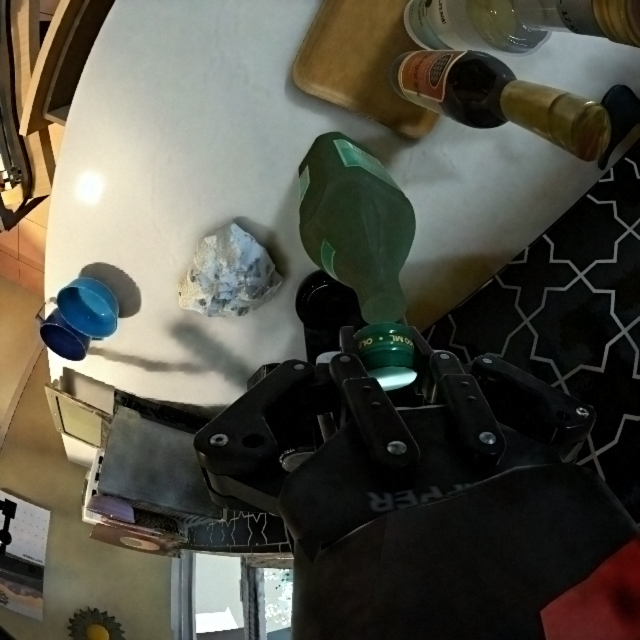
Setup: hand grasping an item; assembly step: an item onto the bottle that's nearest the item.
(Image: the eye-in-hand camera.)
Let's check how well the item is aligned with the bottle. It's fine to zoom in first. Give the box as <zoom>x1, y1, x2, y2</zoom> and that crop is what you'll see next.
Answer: <zoom>300, 290, 430, 420</zoom>
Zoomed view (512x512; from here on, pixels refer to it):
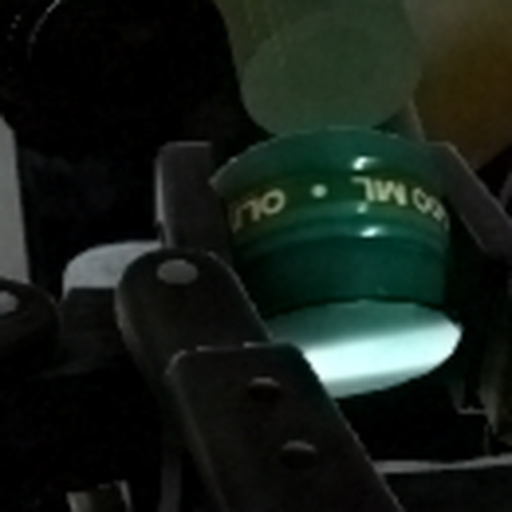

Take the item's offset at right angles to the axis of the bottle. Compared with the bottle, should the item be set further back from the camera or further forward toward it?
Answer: Further forward

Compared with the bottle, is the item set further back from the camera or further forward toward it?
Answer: Further back

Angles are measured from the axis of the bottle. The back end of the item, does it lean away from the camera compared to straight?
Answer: Yes

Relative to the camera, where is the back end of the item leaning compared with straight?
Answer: Away from the camera

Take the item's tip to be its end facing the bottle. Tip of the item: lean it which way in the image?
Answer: Left

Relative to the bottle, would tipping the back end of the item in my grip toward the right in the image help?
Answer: Yes

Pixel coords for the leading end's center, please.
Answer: (321, 189)

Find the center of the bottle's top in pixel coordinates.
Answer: (333, 78)

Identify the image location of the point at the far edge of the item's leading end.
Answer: (339, 243)

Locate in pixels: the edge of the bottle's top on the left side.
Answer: (243, 104)

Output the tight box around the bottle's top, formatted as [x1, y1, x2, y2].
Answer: [241, 9, 422, 141]

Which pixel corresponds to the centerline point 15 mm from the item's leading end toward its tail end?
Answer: (334, 293)

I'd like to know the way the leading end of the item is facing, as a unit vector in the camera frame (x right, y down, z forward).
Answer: [0.00, -0.82, 0.57]

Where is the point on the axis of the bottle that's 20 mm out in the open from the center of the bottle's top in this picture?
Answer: (366, 191)

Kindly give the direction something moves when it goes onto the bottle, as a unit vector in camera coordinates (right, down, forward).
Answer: [-0.07, -0.72, 0.69]

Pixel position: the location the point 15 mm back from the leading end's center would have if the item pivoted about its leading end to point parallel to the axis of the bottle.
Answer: (345, 282)

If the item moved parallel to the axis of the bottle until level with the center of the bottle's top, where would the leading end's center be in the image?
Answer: (300, 106)
